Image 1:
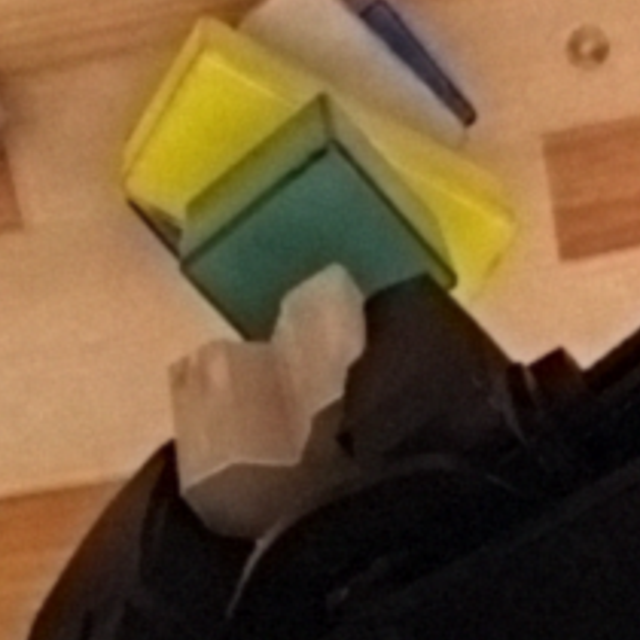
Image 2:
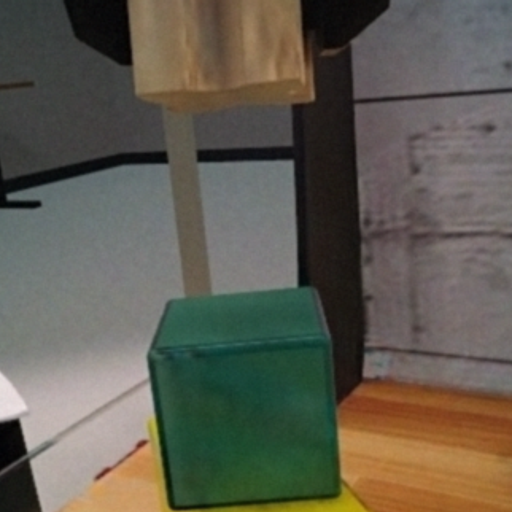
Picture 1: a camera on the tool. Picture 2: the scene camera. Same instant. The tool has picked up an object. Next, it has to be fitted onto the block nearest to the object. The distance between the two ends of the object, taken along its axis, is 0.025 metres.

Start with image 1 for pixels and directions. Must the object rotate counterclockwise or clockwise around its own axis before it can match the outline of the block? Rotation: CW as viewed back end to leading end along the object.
Counterclockwise
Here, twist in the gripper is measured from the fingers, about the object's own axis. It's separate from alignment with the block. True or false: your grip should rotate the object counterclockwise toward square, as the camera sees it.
True
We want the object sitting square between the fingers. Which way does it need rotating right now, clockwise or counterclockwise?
It needs rotating counterclockwise, by 8°.
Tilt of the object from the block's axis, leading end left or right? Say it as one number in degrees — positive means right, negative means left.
-5
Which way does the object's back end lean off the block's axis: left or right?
Right
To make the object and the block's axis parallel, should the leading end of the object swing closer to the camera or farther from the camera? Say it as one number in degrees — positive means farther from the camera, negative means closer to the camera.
9
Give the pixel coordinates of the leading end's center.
[304, 385]
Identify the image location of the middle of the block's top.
[319, 277]
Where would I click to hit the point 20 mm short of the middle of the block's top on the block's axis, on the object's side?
[326, 331]
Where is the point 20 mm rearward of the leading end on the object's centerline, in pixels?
[327, 483]
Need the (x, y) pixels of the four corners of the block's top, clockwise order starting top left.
[173, 269], [334, 137], [464, 284], [306, 409]
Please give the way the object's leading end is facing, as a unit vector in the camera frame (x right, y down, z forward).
[-0.10, -0.38, 0.92]
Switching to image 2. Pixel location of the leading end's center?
[232, 99]
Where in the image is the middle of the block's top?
[239, 314]
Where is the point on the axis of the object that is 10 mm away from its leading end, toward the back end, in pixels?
[227, 34]
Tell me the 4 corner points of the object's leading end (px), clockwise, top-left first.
[133, 96], [303, 79], [315, 102], [176, 115]
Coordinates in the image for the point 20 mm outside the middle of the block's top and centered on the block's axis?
[227, 202]
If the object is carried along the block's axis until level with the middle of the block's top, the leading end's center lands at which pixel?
[254, 317]
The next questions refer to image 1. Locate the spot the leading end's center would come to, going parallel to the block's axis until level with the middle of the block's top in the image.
[295, 278]
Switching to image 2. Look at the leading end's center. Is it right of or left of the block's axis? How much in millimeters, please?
Right, 2.6 mm
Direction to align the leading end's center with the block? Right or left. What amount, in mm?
Left, 2.6 mm
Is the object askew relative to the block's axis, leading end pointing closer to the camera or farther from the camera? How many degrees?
Closer, 10°
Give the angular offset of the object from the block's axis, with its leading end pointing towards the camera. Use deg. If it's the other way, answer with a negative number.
10
